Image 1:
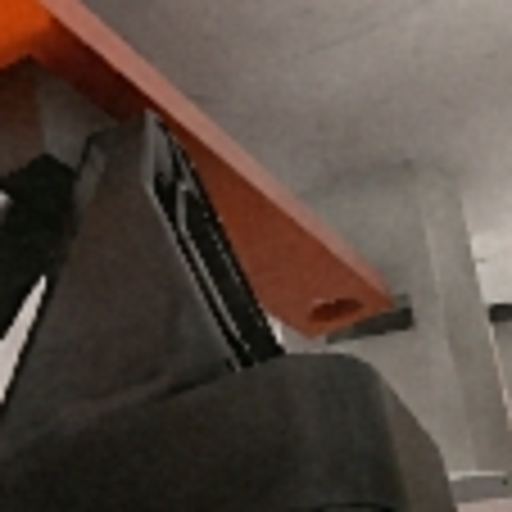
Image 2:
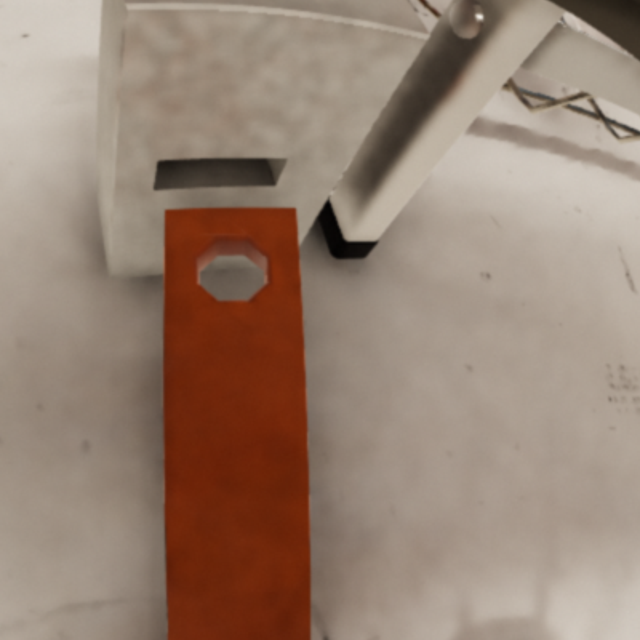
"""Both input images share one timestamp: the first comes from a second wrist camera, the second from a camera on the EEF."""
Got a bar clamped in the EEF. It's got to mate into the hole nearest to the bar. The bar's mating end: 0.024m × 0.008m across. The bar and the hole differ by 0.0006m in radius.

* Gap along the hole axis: 10.1 mm
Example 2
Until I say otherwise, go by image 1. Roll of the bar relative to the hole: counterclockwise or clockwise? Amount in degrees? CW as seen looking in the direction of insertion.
Counterclockwise, 12.0°
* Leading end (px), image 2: [230, 217]
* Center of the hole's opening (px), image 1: [367, 319]
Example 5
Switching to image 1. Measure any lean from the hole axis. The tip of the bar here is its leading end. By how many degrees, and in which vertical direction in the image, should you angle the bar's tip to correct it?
9.1° up
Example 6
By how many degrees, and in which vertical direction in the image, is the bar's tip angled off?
9.1° down
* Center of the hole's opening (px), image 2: [220, 172]
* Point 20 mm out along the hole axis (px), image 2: [241, 254]
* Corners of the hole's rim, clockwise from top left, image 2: [157, 160], [288, 158], [275, 186], [153, 190]
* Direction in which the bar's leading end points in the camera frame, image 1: [0.50, 0.39, 0.77]
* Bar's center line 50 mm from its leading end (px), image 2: [236, 477]
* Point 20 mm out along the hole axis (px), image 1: [330, 310]
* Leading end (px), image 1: [346, 309]
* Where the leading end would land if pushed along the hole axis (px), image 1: [364, 313]
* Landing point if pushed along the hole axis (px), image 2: [220, 178]
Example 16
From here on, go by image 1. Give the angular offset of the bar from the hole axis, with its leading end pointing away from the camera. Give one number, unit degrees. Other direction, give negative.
+6.0
